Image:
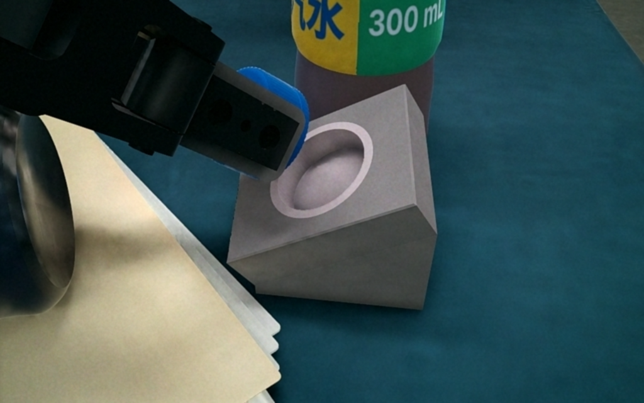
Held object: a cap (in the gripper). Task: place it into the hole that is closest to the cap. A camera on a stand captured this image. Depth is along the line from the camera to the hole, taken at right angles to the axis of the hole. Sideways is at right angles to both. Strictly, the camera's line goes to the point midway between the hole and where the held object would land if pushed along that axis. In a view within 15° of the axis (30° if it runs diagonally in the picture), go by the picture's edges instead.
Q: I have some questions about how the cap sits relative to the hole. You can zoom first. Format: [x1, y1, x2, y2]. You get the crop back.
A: [210, 50, 470, 310]
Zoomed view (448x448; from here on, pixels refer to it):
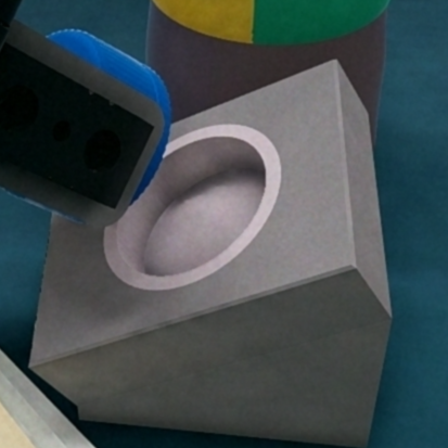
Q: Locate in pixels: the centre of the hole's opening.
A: (188, 203)
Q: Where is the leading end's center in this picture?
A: (108, 143)
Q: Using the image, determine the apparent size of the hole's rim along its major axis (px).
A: 172 px
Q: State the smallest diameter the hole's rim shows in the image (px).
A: 110 px
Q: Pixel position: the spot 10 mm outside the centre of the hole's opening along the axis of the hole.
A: (160, 170)
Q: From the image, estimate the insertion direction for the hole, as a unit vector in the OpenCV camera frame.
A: [0.49, 0.55, 0.67]
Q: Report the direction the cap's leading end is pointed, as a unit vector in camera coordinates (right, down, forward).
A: [0.65, 0.26, 0.71]
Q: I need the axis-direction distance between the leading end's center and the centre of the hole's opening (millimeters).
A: 15.0 mm
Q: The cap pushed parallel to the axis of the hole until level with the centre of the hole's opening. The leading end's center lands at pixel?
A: (152, 192)
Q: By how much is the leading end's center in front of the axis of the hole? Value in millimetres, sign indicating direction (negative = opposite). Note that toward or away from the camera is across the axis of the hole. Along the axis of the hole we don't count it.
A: -9.7
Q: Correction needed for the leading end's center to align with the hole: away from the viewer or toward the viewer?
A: toward
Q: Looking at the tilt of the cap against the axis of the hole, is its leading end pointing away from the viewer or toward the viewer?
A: away
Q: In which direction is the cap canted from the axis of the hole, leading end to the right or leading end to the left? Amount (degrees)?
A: right, 18 deg
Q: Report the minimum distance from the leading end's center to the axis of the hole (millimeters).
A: 10.5 mm
